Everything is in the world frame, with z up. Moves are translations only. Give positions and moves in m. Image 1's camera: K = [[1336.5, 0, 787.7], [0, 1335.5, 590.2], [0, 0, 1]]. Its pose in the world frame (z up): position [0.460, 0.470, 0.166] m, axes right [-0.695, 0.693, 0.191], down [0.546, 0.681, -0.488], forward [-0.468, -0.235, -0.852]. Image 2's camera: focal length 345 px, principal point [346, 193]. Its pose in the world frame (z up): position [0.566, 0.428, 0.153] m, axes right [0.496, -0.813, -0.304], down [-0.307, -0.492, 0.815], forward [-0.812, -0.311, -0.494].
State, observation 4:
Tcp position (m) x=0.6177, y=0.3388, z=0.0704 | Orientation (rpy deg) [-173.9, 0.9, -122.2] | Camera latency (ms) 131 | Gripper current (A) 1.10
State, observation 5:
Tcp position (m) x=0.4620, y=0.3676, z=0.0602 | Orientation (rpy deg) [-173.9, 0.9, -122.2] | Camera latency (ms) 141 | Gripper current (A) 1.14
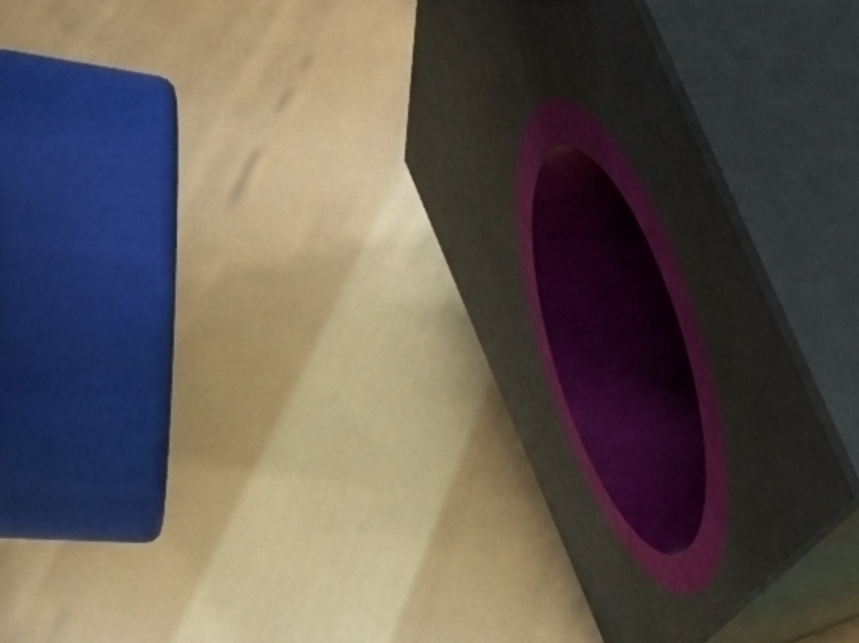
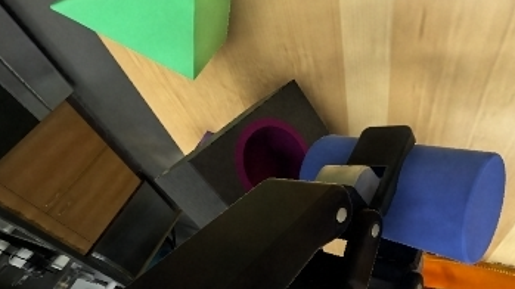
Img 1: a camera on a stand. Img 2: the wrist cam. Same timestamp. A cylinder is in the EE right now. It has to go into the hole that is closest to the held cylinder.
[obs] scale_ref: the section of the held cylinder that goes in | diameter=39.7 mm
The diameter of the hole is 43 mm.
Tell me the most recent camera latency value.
141 ms
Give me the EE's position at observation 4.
x=0.6177, y=0.3388, z=0.0704
